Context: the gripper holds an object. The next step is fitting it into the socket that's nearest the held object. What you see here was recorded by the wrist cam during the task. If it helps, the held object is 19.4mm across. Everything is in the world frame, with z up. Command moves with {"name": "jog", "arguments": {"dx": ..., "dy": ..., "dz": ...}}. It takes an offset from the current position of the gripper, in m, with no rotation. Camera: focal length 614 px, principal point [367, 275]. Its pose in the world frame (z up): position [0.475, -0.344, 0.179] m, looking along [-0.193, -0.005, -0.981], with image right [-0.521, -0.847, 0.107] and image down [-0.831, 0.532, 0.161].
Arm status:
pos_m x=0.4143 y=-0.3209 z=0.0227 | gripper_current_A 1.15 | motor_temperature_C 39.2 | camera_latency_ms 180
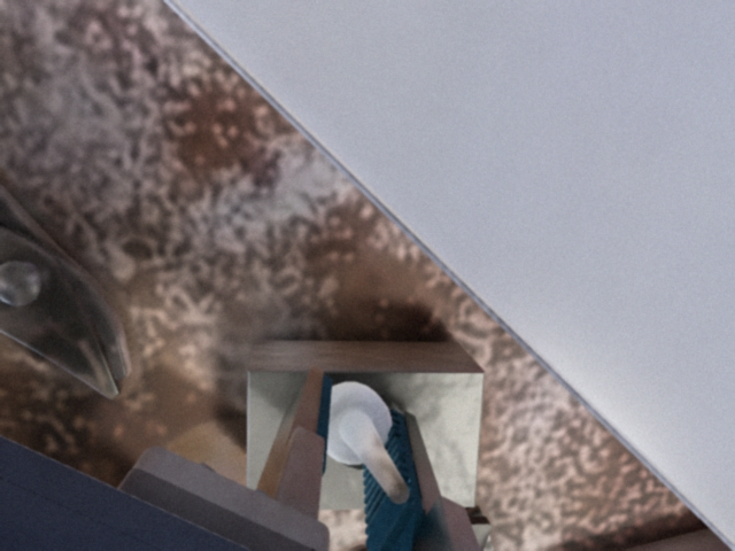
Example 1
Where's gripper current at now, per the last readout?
1.15 A
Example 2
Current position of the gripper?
x=0.4143 y=-0.3209 z=0.0227
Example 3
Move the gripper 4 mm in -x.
{"name": "jog", "arguments": {"dx": -0.0040, "dy": 0.0000, "dz": 0.0000}}
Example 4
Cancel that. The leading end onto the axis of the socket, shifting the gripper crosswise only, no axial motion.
{"name": "jog", "arguments": {"dx": -0.0072, "dy": -0.0014, "dz": 0.0000}}
